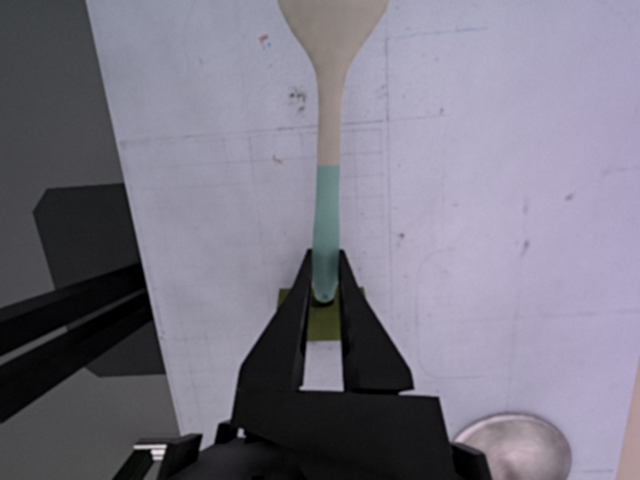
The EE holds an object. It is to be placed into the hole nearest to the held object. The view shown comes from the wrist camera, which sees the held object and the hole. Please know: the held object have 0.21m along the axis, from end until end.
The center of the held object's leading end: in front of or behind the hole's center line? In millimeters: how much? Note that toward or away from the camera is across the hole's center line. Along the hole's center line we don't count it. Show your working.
Leading end at [324, 300], hole at [320, 301]
Gap along the axis ≈ 6.8 mm
Pushed straight in, it lands at [324, 306]
Its miss has a component of 4.7 px toward the viewer
Scale that way ≈ 1.02 px/mm
Offset = 4.7 / 1.02 = 4.6 mm
=> 4.6 mm in front
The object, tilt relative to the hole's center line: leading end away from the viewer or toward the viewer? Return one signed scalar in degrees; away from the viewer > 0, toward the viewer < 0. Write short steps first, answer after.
If it were straight, the object would be seen about 38° from end-on
It's seen about 37° from end-on
Its rear end leans 38 - 37 = 1° toward the viewer, so its leading end points away from the viewer
=> 1
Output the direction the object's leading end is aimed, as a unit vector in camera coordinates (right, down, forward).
[-0.01, 0.79, 0.61]
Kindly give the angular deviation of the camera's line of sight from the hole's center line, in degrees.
38
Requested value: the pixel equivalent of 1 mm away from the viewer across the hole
1.0
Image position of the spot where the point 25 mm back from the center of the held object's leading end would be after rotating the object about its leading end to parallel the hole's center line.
[325, 278]
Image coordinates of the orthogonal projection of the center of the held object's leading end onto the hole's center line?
[320, 296]
